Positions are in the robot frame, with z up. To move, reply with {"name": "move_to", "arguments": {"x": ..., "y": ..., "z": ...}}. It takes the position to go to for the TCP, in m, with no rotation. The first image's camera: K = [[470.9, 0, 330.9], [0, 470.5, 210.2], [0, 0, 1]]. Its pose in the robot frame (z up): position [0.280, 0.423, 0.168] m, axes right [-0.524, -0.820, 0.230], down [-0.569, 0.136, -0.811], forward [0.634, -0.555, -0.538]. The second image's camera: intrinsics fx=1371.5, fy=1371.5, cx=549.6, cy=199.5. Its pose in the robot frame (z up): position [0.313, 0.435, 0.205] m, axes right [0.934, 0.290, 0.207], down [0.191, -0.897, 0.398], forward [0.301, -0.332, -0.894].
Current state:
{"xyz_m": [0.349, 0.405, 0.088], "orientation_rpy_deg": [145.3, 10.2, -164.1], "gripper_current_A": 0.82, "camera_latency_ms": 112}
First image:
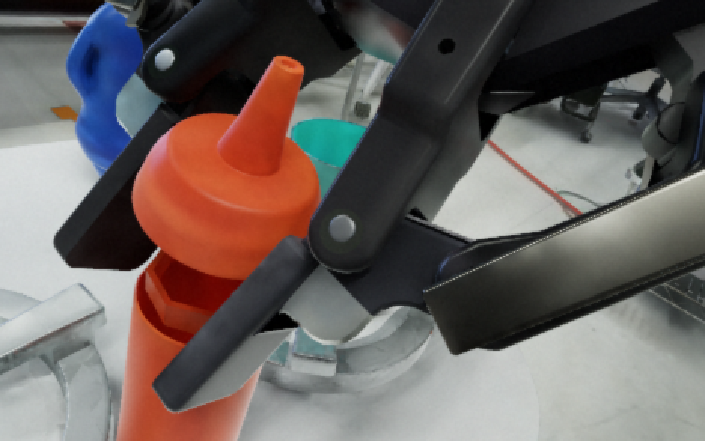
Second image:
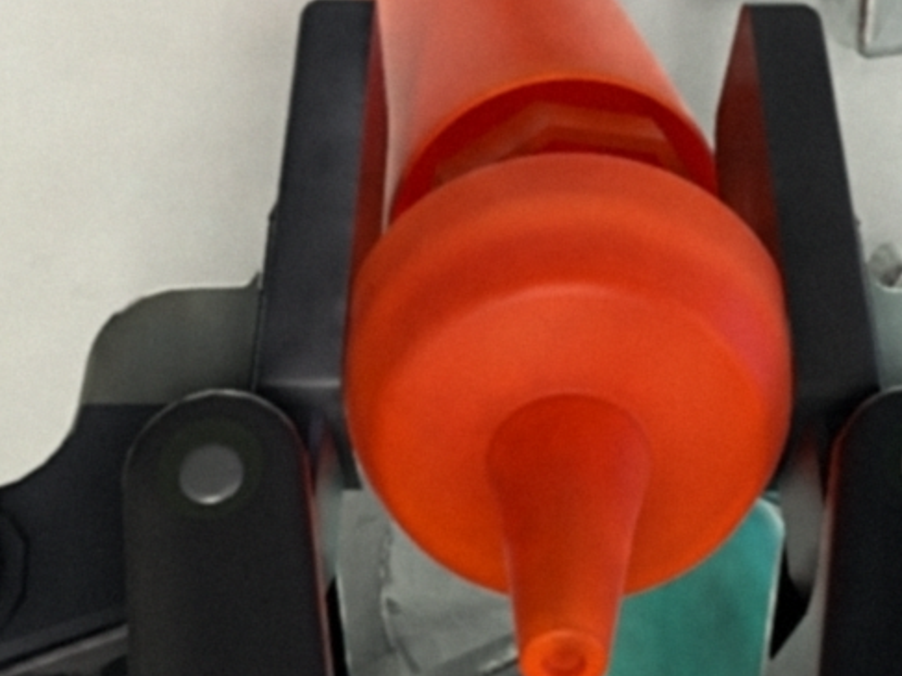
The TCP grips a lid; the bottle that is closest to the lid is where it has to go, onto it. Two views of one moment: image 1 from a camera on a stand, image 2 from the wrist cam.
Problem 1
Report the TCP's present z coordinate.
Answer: 0.088
